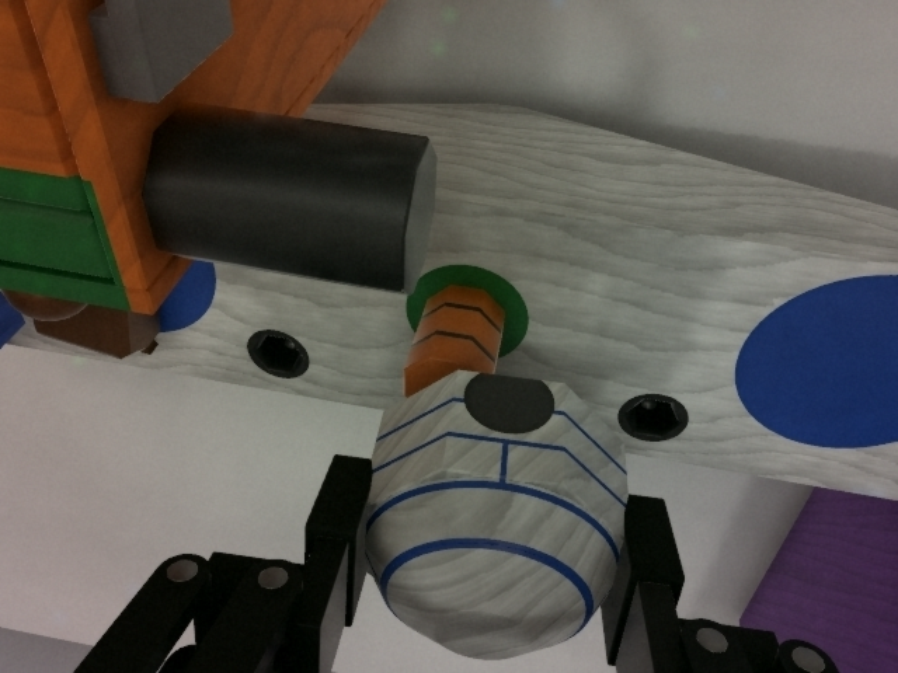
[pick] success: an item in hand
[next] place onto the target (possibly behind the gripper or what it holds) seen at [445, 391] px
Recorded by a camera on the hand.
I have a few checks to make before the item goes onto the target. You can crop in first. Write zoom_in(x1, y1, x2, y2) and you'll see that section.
zoom_in(290, 213, 750, 673)
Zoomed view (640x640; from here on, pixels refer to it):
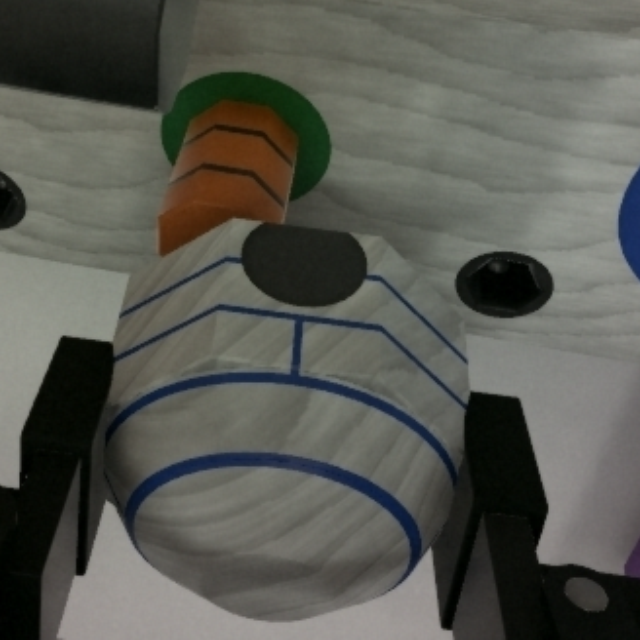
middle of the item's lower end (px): (288,340)
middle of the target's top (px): (215,248)
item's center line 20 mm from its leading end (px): (275,489)
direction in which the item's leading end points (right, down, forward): [0.12, -0.65, 0.75]
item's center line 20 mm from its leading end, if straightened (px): (262,486)
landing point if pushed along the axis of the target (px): (298,283)
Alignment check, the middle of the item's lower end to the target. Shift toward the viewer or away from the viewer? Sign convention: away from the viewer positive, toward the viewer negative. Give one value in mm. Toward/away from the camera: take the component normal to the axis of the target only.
-3
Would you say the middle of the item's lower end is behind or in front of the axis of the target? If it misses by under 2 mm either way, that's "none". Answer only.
behind
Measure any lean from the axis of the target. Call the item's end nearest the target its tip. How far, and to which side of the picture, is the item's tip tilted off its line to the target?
4° to the left
